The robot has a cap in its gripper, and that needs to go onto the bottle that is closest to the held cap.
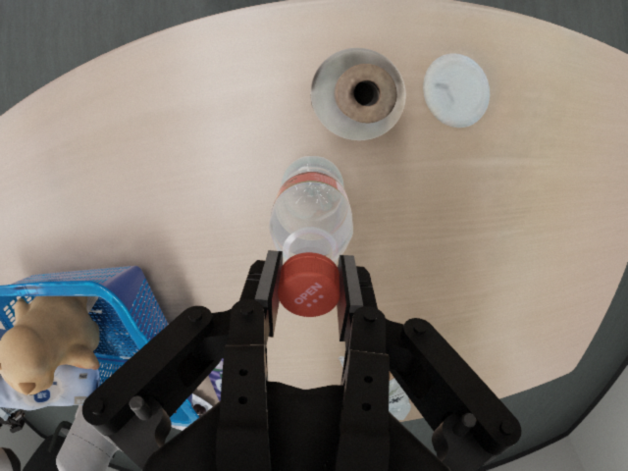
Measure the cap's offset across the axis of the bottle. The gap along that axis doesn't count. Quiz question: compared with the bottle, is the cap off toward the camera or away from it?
Toward it

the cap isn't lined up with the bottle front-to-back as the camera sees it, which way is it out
forward, toward the camera

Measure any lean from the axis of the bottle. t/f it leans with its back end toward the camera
false
